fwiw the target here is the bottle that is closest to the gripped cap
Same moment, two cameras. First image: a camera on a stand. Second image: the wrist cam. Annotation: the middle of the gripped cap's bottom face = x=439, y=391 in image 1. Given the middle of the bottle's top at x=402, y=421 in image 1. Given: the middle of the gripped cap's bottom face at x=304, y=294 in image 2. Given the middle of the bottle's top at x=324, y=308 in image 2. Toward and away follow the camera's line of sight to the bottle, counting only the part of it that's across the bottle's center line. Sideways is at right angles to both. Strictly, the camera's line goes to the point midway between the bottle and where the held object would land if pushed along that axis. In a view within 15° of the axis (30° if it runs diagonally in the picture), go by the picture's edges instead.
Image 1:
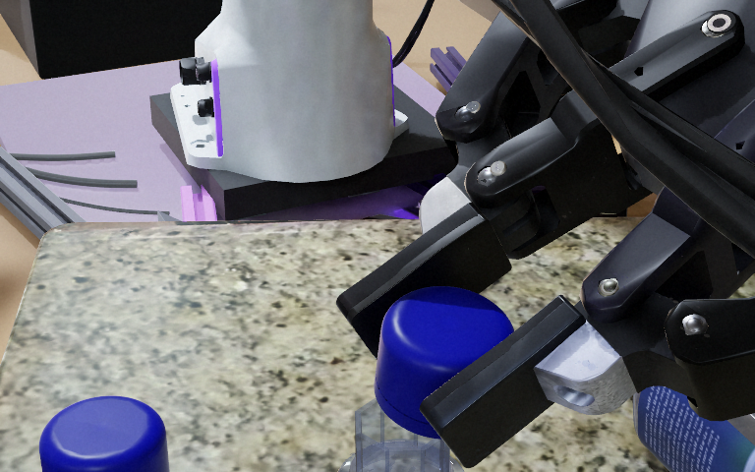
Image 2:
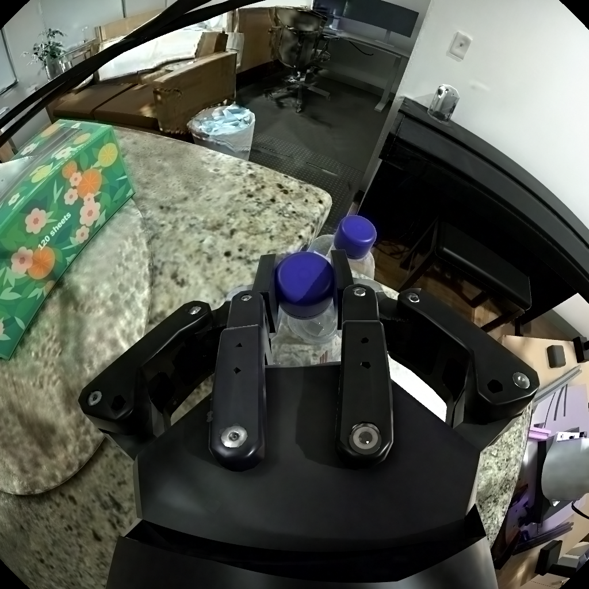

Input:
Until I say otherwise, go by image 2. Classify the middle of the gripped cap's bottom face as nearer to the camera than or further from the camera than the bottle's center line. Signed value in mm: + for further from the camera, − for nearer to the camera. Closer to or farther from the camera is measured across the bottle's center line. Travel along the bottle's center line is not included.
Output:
-6.4
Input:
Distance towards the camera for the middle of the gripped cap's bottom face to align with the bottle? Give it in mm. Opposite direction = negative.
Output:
-6.4
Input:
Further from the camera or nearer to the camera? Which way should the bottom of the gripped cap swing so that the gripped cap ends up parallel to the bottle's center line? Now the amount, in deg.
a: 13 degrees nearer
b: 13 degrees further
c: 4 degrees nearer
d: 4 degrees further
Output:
c
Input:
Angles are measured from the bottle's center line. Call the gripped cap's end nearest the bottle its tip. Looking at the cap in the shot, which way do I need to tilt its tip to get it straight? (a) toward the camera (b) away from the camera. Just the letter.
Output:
a
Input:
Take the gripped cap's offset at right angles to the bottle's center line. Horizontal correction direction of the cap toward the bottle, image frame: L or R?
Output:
R
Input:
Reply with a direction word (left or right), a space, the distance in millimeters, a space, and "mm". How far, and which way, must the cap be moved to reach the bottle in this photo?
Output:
right 13.2 mm
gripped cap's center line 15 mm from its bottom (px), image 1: x=447, y=342
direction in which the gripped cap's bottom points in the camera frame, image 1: [-0.10, 0.79, 0.61]
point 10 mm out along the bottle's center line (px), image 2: x=328, y=301
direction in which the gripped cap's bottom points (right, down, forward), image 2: [0.04, 0.45, 0.89]
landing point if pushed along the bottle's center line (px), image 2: x=299, y=307
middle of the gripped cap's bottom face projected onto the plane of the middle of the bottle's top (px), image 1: x=436, y=454
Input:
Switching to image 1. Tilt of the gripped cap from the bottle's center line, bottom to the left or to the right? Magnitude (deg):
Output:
5 degrees left
